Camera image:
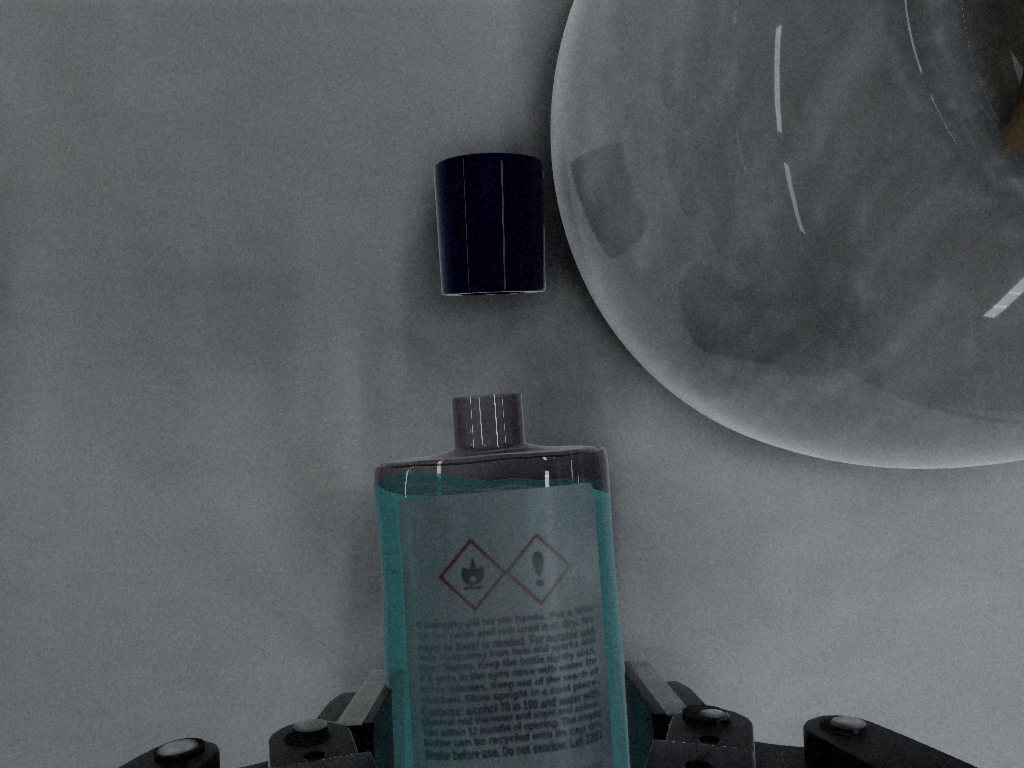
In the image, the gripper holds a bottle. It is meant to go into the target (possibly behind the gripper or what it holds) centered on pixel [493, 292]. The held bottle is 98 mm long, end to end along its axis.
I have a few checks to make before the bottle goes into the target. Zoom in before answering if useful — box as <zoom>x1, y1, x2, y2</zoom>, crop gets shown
<zoom>120, 208, 680, 768</zoom>
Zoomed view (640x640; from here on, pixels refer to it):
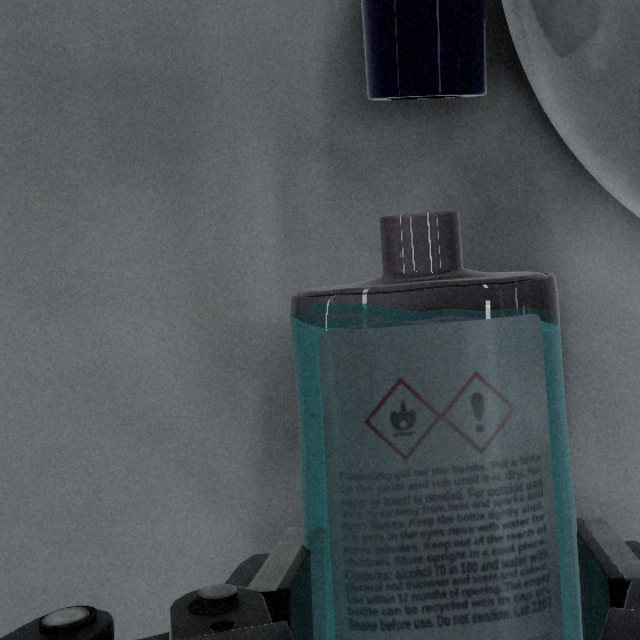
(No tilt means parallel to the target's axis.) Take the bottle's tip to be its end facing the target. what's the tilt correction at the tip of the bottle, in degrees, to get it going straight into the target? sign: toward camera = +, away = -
+8°
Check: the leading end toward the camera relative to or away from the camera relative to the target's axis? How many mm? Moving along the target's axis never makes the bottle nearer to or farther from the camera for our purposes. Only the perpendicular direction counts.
Can't tell exactly from this view: probably between 7 mm toward and 16 mm away. A closer look or another angle would help.
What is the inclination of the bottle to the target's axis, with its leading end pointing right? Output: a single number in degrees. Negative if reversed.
-1
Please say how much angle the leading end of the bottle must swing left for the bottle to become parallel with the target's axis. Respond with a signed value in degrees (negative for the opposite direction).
-1
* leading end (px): (418, 214)
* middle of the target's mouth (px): (427, 96)
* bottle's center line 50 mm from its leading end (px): (438, 487)
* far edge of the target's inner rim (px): (426, 98)
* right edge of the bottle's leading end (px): (458, 212)
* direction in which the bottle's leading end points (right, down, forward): [-0.07, -1.00, 0.05]
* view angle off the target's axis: 88 deg
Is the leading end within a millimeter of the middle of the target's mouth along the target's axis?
no
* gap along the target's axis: 22 mm
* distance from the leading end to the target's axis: 4 mm
